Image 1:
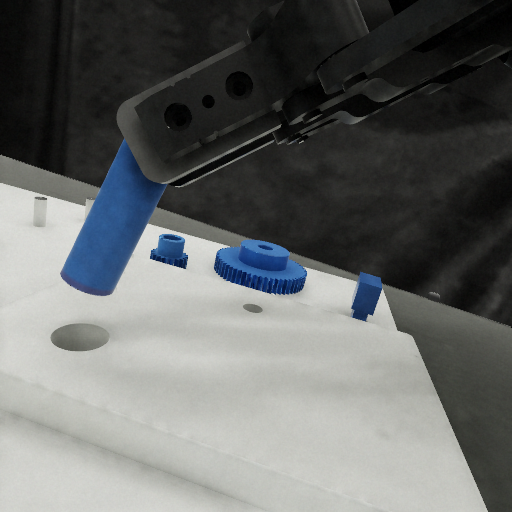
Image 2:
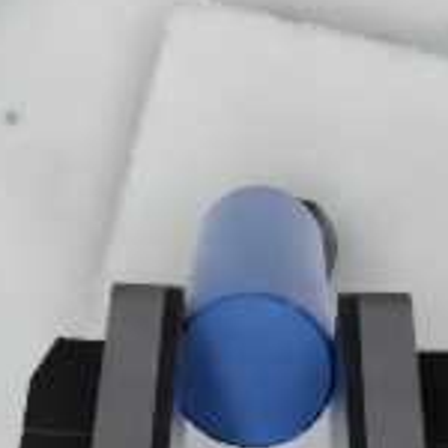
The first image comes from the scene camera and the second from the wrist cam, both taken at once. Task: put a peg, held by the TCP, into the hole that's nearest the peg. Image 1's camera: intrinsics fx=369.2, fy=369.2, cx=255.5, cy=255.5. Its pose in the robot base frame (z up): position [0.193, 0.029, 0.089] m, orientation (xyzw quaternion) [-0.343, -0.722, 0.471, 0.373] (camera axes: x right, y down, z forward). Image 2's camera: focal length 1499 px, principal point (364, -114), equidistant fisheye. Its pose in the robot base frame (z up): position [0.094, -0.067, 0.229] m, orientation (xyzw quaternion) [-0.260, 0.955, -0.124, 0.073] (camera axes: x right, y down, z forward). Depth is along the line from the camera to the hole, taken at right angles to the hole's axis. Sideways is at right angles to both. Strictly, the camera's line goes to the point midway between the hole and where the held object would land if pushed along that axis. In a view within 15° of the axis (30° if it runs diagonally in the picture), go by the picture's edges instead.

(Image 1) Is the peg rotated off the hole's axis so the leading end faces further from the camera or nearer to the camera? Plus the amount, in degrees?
nearer, 1 deg
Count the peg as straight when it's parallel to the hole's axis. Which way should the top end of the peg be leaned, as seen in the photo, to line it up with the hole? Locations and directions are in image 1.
Left
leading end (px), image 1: (87, 283)
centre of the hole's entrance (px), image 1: (80, 336)
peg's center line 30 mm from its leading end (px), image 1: (130, 195)
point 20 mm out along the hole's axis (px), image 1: (86, 278)
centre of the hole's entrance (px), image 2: (276, 249)
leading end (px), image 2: (259, 245)
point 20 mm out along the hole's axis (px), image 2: (255, 243)
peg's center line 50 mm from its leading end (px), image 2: (254, 372)
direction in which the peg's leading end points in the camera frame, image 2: [-0.06, -0.01, 1.00]
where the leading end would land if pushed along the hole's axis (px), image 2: (278, 251)
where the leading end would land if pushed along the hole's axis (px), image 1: (81, 335)
